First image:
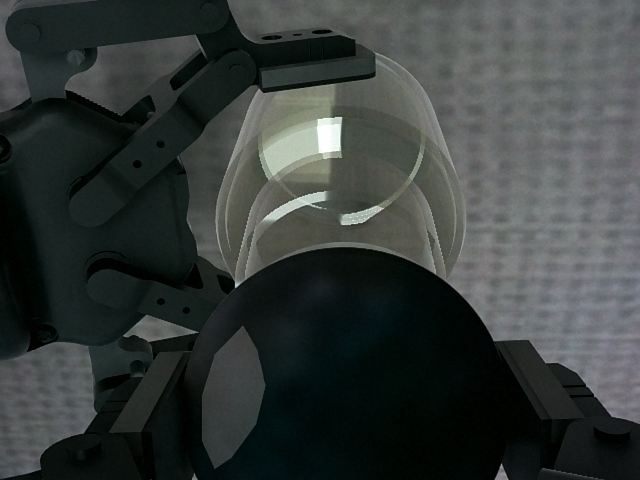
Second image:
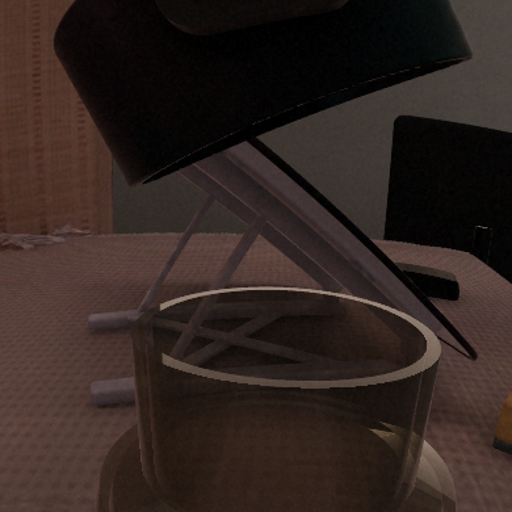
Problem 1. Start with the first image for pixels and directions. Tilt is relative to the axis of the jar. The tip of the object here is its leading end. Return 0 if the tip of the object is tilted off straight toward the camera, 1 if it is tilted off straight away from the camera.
1
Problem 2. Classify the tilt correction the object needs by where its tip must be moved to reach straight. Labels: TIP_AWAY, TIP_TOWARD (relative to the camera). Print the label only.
TIP_TOWARD
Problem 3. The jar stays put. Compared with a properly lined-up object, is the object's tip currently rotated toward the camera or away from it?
The tip is rotated 26° away from the camera.
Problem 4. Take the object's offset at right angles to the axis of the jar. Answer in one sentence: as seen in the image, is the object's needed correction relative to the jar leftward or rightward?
Its needed correction is leftward.
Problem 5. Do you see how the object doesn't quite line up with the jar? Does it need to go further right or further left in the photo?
It needs to go further left.
